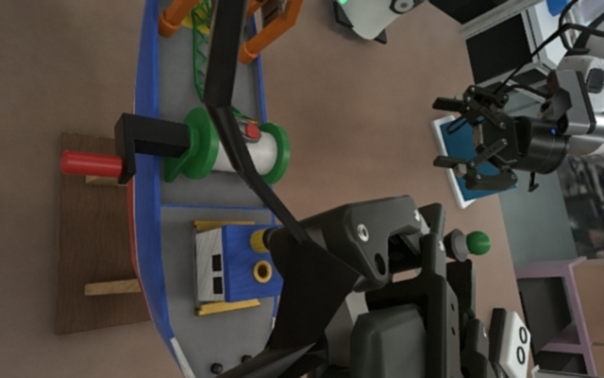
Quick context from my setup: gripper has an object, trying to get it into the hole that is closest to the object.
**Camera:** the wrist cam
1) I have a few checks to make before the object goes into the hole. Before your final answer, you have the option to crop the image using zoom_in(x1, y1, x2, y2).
zoom_in(240, 230, 340, 330)
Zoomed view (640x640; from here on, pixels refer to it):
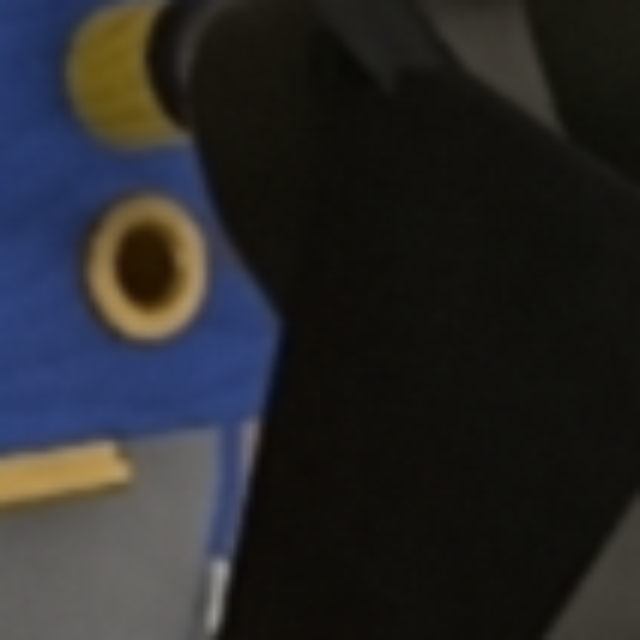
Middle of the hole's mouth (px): (150, 266)
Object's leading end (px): (235, 241)
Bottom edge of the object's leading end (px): (238, 274)
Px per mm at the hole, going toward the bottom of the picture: 8.9
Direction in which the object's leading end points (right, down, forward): [-0.67, 0.22, 0.71]
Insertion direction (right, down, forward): [-0.67, 0.21, 0.71]
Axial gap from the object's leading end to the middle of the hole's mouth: 10 mm
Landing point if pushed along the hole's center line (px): (179, 247)
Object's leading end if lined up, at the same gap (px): (206, 261)

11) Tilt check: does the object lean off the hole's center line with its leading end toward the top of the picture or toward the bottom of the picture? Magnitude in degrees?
Hard to tell from this view: somewhere between 27° up and 8° down. A closer look or another angle would help.

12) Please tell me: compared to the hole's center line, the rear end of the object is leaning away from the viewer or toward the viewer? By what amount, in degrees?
Hard to tell from this view: probably between 23° toward and 11° away. A closer look or another angle would help.

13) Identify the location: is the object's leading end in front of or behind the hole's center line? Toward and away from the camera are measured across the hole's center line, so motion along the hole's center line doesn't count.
Behind
